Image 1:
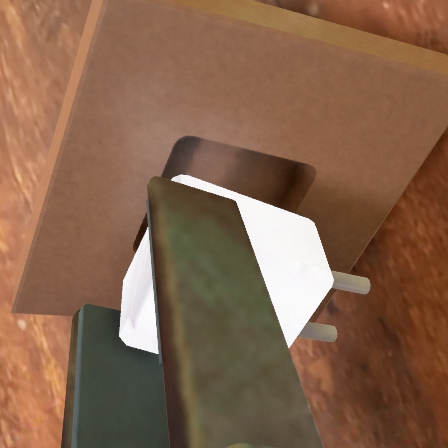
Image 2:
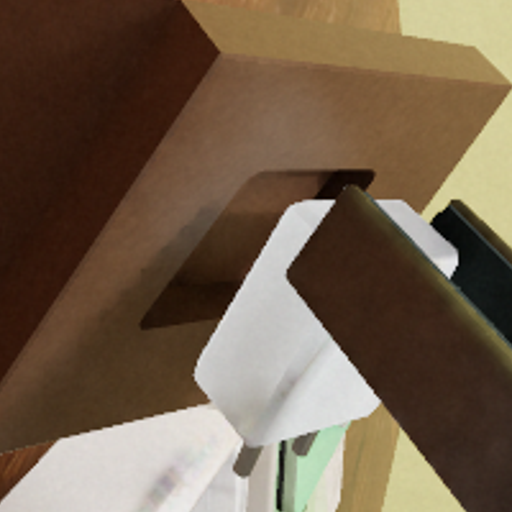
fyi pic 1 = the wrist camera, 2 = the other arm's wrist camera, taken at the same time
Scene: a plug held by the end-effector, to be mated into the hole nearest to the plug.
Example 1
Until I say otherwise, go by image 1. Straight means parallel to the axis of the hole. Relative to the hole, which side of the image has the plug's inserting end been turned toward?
Right
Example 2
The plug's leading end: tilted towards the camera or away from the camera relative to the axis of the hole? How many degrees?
6.0 degrees away
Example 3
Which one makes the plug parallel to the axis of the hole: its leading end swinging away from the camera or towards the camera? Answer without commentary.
Towards
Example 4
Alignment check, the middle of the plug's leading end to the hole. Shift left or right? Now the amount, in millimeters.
5.2 mm right
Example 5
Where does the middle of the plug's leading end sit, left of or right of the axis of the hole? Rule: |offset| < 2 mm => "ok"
Left
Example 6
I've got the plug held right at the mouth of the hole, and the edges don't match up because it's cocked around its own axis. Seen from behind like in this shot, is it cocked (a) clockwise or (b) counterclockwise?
a
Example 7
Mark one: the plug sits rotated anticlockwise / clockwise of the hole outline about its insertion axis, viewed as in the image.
clockwise
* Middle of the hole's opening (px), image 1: (224, 211)
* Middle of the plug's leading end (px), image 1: (217, 252)
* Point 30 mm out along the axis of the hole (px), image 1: (250, 295)
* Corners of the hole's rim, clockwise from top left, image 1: (178, 134), (325, 160), (260, 272), (126, 260)
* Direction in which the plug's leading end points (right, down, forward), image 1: [-0.06, -0.48, 0.88]
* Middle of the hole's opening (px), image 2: (264, 245)
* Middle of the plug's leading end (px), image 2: (301, 279)
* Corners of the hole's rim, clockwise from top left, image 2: (244, 170), (379, 169), (280, 308), (134, 331)
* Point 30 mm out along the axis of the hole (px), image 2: (336, 351)
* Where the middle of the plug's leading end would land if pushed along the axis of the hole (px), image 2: (267, 231)
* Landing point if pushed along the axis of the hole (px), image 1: (207, 215)
